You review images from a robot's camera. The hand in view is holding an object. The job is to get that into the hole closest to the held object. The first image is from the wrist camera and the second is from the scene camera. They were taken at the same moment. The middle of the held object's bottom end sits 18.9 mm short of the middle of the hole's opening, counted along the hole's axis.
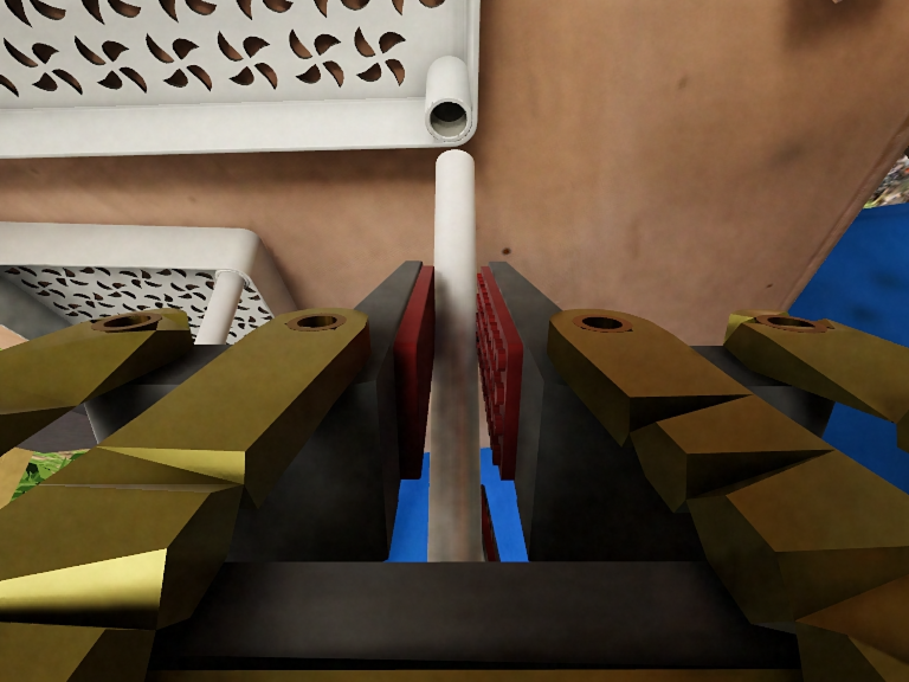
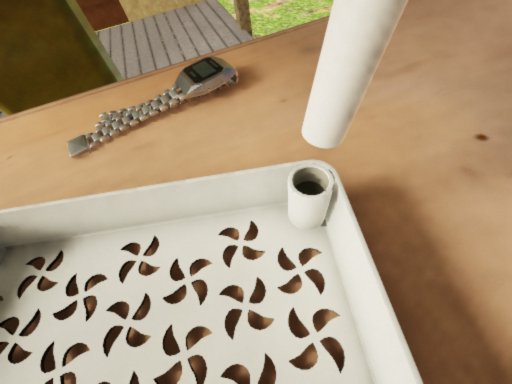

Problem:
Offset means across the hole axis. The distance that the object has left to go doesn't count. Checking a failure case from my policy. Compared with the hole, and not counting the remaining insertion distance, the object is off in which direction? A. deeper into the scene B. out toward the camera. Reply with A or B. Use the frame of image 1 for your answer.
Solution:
A
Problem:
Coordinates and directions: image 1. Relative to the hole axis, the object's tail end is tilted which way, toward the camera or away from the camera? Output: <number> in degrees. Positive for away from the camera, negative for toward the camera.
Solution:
8.6
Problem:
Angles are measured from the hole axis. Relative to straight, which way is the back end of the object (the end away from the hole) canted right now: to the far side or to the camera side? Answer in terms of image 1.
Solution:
Far side
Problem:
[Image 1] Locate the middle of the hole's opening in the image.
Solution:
(448, 120)
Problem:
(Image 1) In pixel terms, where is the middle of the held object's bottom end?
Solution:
(455, 163)
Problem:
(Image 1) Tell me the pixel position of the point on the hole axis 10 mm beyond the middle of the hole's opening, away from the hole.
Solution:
(448, 139)
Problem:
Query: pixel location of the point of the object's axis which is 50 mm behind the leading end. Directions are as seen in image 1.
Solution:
(455, 306)
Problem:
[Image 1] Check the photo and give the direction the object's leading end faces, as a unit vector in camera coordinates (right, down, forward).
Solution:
[0.00, -0.94, 0.35]
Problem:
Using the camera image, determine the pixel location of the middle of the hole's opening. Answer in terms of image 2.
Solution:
(310, 179)
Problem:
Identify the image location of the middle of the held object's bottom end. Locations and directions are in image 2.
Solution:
(322, 134)
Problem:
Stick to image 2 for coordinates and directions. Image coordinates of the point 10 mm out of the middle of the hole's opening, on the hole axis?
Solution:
(313, 161)
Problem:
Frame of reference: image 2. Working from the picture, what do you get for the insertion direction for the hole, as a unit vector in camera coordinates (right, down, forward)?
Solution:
[0.12, 0.56, 0.82]
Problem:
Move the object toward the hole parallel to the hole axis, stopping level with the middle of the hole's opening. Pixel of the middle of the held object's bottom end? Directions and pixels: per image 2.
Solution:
(315, 174)
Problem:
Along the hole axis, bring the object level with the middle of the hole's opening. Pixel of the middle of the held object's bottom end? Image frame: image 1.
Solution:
(454, 127)
